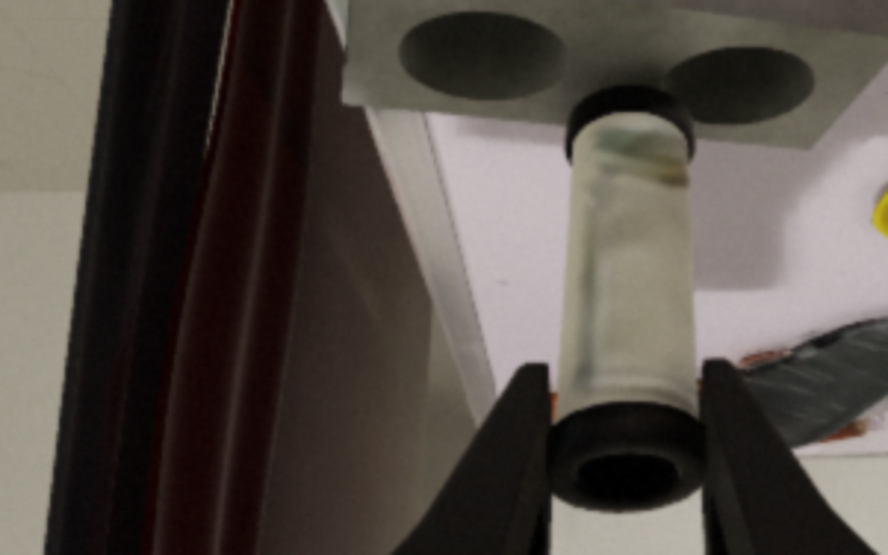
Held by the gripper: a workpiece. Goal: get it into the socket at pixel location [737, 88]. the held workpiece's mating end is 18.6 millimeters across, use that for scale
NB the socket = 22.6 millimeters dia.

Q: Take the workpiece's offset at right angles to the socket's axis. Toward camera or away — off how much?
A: 2.8 mm away from the camera.

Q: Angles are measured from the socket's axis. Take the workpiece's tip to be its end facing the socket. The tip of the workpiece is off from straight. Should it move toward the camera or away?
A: toward

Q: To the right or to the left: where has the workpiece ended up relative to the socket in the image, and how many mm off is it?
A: To the left, 15.8 mm

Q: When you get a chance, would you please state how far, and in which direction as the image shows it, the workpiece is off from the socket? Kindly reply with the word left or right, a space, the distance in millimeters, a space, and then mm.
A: left 15.8 mm

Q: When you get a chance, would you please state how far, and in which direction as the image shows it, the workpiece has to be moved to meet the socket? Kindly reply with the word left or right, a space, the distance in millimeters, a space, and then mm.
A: right 15.8 mm
